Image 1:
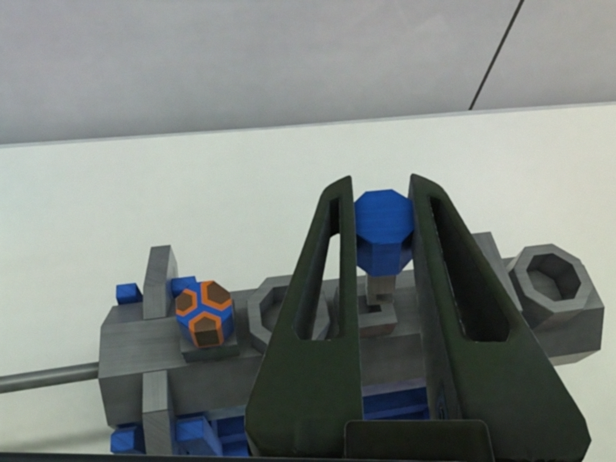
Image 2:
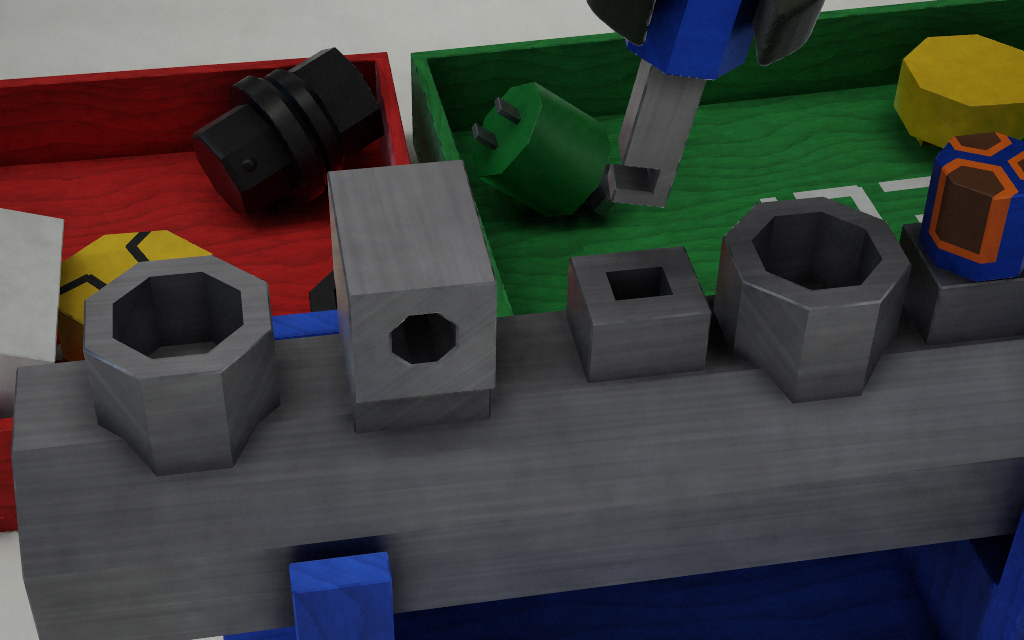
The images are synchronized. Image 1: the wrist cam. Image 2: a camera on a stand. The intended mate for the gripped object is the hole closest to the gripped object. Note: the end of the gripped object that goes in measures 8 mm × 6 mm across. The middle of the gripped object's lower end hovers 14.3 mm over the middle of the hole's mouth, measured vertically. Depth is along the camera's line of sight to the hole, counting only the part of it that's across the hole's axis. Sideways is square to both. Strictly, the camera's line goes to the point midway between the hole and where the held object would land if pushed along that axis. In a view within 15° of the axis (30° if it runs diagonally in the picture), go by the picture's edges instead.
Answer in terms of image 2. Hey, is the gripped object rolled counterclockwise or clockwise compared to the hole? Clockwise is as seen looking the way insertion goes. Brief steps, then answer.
Across its lower end, its midline runs from (608, 189) to (662, 195)
Matched to the hole, that would run from (609, 191) to (662, 193)
So it's rolled about 7° clockwise
Final answer: clockwise

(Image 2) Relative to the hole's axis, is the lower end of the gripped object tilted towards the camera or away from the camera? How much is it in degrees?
3° away

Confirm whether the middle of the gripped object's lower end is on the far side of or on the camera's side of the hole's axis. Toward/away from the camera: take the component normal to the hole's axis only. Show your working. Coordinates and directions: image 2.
Image 2: lower end at (635, 192), hole at (639, 283)
Image 1: lower end at (379, 296), hole at (367, 304)
Let g be the gap along the axis, d the offset away from image 2's camera, and s the offset to the right in image 2
s ≈ -1.6 mm
In image 2 it looks 13.0 mm out along the axis: 0.78 g + 0.63 d = 13.0
In image 1 it looks 3.8 mm out along the axis: 0.42 g - 0.87 d - 0.28 s = 3.8
Solving: g = 14.2 mm, d = 3.0 mm
Final answer: far side

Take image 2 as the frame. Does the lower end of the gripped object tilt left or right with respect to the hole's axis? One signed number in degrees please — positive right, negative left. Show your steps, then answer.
Lower end at (635, 192)
30 mm back along its center line: (689, 19)
If it were straight, that would be at (650, 8)
The difference has a component of 39.1 px right
At about 7.63 px/mm, that's 39.1 / 7.63 = 5.1 mm
Its top leans asin(5.1 / 30) = 10° that way, so its lower end points left
Final answer: -10

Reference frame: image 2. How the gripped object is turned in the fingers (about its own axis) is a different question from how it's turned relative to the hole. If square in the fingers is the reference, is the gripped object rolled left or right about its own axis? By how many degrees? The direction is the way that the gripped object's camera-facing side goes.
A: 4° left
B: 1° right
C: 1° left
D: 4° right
D

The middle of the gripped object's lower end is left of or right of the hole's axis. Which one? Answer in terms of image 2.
left

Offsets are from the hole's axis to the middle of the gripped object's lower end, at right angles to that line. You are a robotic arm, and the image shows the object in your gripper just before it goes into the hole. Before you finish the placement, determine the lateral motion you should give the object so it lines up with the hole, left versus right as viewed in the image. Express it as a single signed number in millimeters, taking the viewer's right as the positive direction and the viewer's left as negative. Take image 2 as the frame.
+1.6 mm
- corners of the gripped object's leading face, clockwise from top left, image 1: (365, 288), (391, 286), (393, 303), (367, 305)
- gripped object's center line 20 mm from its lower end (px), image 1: (380, 262)
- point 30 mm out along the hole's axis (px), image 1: (384, 263)
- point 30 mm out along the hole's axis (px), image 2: (654, 112)
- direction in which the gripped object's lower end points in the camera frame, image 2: [-0.18, 0.70, 0.69]
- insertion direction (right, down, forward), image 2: [-0.02, 0.76, 0.65]
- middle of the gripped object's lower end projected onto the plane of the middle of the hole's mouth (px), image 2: (629, 269)
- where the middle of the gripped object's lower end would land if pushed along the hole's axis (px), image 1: (371, 313)
